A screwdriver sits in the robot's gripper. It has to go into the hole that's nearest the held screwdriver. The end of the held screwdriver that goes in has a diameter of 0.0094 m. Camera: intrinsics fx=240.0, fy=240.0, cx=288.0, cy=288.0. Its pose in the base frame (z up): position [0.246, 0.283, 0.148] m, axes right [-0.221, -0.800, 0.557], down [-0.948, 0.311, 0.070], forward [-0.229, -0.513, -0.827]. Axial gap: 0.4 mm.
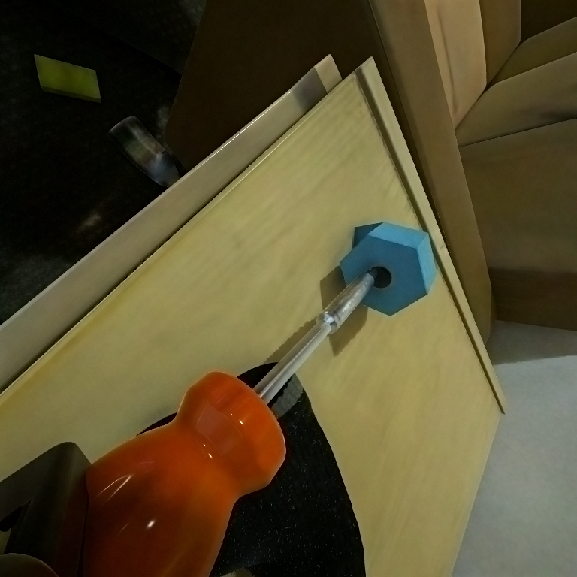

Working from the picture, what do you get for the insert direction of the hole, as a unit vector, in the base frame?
[0.11, -0.96, -0.27]
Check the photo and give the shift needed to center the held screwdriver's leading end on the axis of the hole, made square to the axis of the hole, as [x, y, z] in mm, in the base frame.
[-4.7, -0.9, 1.2]
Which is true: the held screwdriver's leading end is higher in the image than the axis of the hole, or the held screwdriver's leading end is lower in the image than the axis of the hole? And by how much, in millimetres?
Higher, 4 mm
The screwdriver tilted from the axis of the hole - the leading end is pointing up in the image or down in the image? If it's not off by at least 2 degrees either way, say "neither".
neither
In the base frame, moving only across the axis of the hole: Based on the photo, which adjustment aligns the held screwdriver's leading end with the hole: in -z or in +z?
+z
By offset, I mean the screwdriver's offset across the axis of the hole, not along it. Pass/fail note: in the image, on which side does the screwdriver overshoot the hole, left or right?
Left
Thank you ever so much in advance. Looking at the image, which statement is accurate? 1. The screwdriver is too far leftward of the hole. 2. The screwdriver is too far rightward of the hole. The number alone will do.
1
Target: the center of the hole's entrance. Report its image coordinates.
(379, 277)
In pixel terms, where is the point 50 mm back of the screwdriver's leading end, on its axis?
(337, 312)
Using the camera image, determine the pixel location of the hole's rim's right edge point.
(391, 280)
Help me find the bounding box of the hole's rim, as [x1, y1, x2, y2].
[367, 266, 391, 288]
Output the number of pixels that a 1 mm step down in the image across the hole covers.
1.5
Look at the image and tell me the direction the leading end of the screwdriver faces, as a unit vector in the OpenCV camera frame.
[0.58, -0.42, 0.70]
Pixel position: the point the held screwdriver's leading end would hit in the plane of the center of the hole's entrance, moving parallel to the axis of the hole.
(375, 270)
